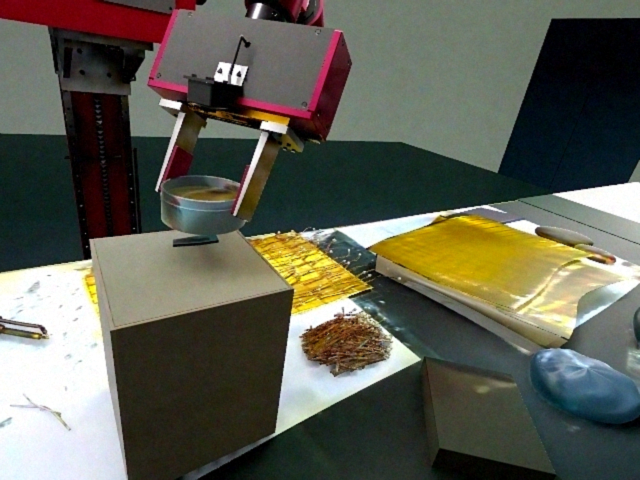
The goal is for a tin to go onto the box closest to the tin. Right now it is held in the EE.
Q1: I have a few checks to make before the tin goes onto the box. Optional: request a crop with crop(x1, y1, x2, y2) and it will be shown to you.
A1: crop(40, 30, 420, 410)
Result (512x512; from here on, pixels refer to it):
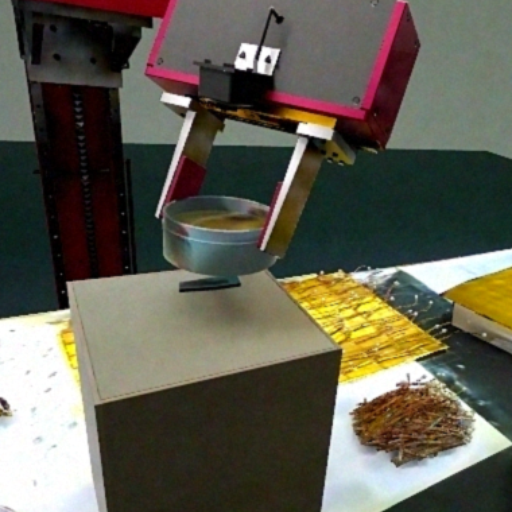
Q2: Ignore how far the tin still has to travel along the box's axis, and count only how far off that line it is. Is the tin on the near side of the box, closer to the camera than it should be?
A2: No
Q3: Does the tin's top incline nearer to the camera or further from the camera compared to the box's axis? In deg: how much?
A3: 0.8° further
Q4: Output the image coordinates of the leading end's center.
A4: (222, 254)
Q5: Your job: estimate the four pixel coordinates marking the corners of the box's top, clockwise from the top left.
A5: (65, 281), (259, 260), (343, 348), (93, 405)
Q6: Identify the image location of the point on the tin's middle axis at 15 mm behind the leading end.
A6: (222, 233)
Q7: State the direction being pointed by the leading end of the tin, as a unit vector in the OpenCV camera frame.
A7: [-0.15, 0.90, 0.40]
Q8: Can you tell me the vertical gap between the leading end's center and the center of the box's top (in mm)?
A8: 32.8
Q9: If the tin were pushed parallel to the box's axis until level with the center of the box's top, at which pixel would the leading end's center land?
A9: (221, 299)
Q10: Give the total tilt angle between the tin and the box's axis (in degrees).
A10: 1.3
